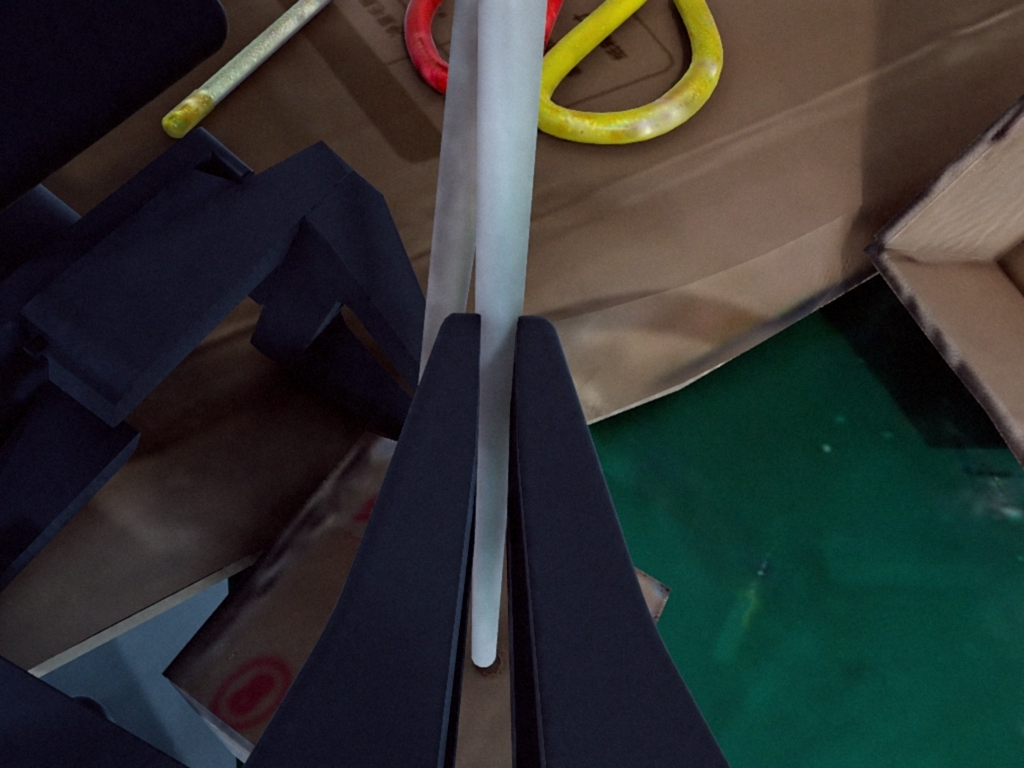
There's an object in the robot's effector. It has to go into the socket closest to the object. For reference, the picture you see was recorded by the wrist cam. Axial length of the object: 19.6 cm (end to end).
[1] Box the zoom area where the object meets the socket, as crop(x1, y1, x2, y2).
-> crop(410, 620, 520, 730)
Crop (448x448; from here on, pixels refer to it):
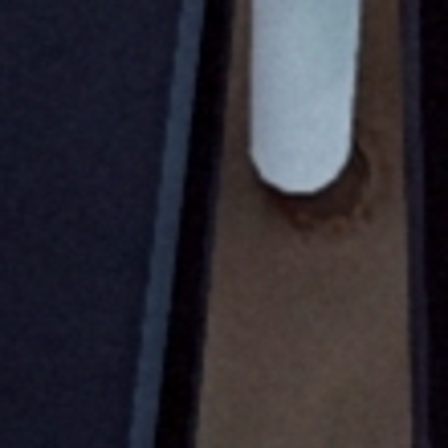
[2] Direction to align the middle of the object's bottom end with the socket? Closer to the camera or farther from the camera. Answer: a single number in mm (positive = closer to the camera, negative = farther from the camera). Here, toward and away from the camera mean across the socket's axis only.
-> -0.4
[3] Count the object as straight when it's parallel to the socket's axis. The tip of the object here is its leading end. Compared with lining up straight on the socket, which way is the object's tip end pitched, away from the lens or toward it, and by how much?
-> Toward the lens, 2°
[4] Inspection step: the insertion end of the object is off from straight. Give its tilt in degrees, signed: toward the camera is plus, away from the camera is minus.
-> 2°
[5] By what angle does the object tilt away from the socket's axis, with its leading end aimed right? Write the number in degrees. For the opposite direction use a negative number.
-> 4
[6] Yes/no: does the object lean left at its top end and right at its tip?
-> yes
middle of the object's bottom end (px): (299, 146)
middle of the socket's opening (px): (324, 174)
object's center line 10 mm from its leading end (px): (302, 76)
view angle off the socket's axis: 15 degrees
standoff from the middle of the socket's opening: 4.9 mm
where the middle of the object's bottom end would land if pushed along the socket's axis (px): (292, 174)
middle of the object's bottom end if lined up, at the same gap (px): (331, 147)
